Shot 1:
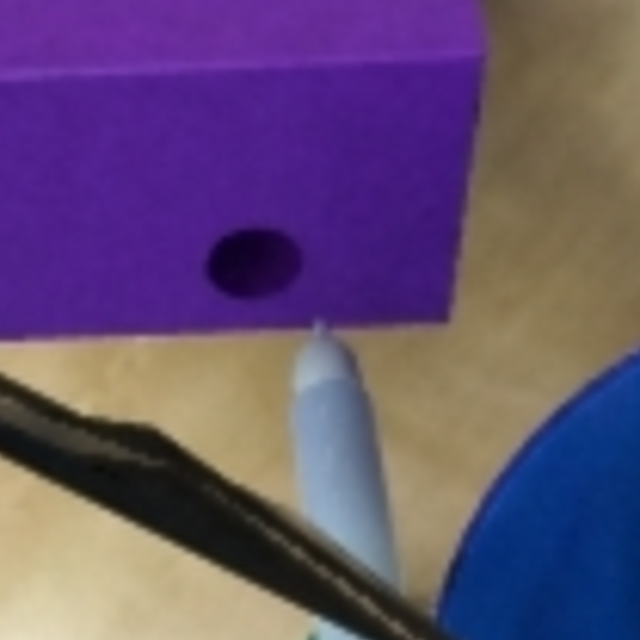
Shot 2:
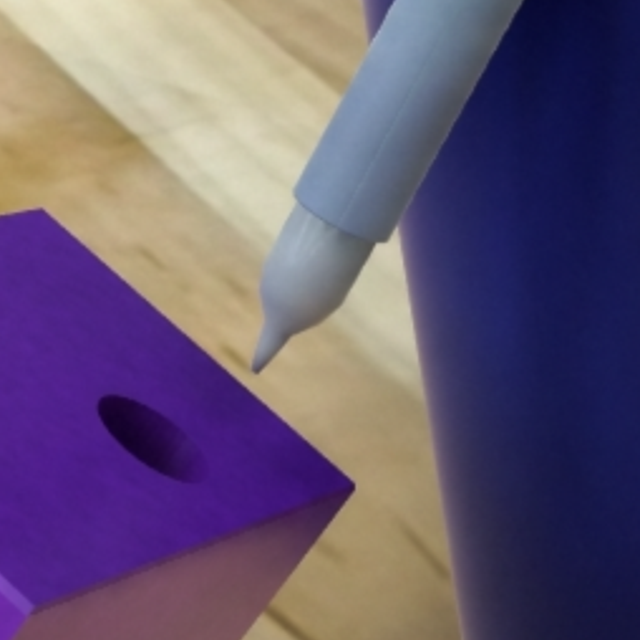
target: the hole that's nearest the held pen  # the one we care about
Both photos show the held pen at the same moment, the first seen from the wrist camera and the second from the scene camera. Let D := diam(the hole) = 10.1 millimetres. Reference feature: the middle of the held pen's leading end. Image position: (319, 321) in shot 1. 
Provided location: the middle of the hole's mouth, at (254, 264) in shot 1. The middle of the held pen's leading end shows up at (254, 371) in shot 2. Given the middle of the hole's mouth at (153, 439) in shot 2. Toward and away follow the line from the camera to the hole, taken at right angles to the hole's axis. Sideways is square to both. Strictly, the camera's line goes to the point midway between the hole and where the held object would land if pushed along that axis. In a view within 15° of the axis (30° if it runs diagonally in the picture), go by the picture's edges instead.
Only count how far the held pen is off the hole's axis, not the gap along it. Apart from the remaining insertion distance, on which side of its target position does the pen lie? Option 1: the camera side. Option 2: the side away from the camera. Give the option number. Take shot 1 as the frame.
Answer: 2
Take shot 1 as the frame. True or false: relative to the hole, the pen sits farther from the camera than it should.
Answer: True
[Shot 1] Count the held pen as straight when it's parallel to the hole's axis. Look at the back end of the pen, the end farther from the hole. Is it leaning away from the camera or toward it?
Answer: Toward it
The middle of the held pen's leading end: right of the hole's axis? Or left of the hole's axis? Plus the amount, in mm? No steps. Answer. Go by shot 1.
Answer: Right, 6 mm
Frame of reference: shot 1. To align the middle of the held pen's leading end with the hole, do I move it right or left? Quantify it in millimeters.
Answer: Left, 6 mm
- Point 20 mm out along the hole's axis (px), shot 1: (266, 407)
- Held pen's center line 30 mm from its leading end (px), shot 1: (348, 524)
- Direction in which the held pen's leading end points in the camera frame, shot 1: [0.02, -0.71, 0.71]
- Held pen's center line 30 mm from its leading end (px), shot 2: (443, 27)
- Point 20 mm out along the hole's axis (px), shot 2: (302, 232)
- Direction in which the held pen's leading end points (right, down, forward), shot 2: [-0.42, 0.83, 0.36]
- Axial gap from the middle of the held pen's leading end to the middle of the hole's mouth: 7 mm
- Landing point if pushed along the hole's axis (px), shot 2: (203, 441)
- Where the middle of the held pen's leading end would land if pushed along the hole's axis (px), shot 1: (314, 273)
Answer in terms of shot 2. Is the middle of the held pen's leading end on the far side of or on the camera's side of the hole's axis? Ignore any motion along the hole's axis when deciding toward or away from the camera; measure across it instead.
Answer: Far side
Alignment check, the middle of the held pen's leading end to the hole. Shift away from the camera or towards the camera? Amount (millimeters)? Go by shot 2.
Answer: Towards, 6 mm
